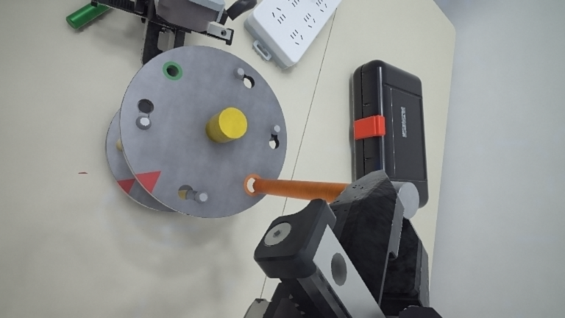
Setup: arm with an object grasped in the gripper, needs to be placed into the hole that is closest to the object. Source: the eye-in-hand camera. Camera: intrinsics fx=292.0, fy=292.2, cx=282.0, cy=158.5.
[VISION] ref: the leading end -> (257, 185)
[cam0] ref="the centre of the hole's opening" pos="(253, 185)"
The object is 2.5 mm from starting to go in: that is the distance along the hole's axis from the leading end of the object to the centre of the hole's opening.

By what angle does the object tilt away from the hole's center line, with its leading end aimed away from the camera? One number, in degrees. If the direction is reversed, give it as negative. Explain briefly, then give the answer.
Leading end at (257, 185)
50 mm back along its center line: (293, 189)
If it were straight, that would be at (294, 183)
The difference has a component of 1.4 px closer to the camera
At about 1.17 px/mm, that's 1.4 / 1.17 = 1.2 mm
Its tail end leans asin(1.2 / 50) = 1° that way, so its leading end points farther from the camera
So: +1

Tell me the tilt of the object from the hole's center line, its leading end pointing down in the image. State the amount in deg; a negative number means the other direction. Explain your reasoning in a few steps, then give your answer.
Leading end at (257, 185)
50 mm back along its center line: (293, 189)
If it were straight, that would be at (294, 183)
The difference has a component of 5.8 px down in the image
At about 1.48 px/mm, that's 5.8 / 1.48 = 3.9 mm
Its tail end leans asin(3.9 / 50) = 4° that way, so its leading end points up in the image
So: -4

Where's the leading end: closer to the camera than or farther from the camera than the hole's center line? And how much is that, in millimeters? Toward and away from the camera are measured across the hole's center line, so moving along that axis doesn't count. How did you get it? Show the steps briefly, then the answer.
Leading end at (257, 185), hole at (253, 185)
Gap along the axis ≈ 2.5 mm
Pushed straight in, it lands at (255, 185)
Its miss has a component of 1.8 px farther from the camera
Scale that way ≈ 1.06 px/mm
Offset = 1.8 / 1.06 = 1.7 mm
So: Farther, 1.7 mm

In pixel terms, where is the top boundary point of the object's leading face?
(257, 179)

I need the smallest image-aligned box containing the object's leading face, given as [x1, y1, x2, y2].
[251, 179, 262, 191]

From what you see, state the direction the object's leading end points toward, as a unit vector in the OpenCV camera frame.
[-0.56, 0.03, 0.83]
